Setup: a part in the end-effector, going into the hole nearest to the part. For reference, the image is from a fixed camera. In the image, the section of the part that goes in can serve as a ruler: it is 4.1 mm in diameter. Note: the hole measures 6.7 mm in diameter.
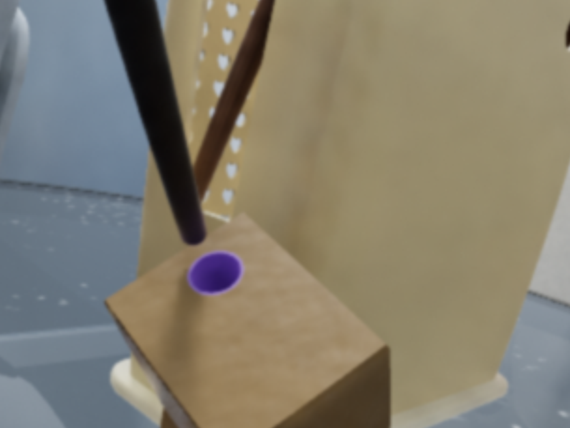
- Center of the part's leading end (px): (194, 237)
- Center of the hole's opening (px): (215, 272)
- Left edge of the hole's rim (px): (191, 280)
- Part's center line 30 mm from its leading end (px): (146, 60)
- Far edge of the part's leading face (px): (191, 227)
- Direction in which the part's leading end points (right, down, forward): [0.06, 0.51, 0.86]
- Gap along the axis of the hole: 2.7 mm
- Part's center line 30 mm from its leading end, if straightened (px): (130, 43)
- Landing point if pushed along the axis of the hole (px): (199, 251)

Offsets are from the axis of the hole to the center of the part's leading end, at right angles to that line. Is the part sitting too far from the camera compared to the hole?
Yes

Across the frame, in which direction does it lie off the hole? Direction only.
left

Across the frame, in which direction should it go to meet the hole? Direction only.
right

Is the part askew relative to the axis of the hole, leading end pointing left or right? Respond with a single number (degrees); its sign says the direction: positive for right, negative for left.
-2.0

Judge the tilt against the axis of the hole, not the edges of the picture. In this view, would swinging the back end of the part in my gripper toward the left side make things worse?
No

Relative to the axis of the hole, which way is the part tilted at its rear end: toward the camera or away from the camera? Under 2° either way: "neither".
Toward

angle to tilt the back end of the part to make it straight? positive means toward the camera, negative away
-8.0°
